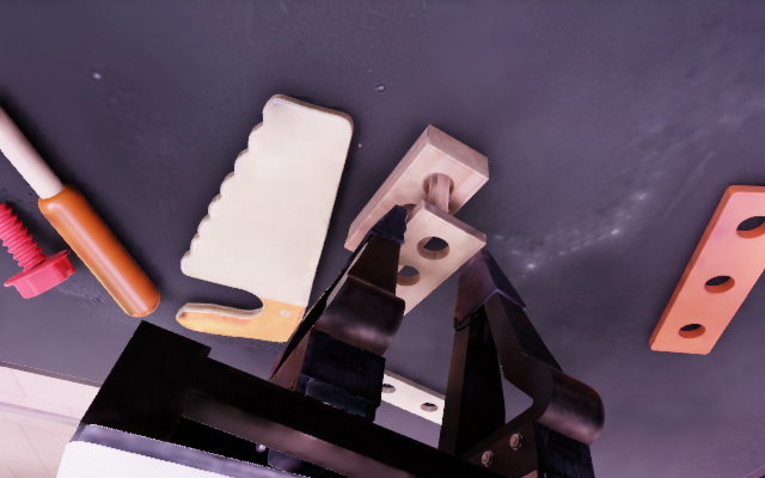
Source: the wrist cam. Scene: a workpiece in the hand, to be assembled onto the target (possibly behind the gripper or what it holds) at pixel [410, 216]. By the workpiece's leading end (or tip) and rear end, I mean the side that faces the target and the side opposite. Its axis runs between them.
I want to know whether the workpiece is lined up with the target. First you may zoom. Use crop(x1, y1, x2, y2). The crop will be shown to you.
crop(250, 50, 590, 390)
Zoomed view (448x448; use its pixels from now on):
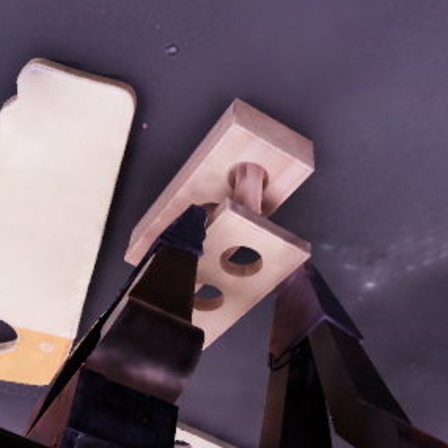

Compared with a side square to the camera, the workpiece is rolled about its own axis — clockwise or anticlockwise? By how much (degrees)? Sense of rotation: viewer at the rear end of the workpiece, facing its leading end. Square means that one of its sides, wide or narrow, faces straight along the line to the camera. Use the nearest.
28 degrees clockwise

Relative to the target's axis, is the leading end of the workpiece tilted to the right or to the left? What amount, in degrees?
0 degrees

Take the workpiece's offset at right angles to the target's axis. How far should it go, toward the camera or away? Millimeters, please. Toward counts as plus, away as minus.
+9.1 mm

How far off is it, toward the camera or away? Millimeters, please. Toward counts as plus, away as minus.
-9.1 mm

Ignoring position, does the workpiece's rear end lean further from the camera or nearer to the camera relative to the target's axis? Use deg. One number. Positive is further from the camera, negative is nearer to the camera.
+1

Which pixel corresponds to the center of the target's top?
(211, 219)

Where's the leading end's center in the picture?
(203, 286)

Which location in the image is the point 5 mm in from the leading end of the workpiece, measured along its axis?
(201, 298)

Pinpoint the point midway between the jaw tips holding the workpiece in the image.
(238, 252)

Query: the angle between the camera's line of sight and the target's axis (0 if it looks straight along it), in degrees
41

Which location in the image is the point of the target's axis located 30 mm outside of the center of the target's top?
(203, 285)

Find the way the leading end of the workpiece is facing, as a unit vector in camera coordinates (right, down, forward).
[0.13, -0.69, 0.71]

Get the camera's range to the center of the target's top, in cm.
22.3 cm

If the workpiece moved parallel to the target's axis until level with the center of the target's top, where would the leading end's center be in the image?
(209, 239)
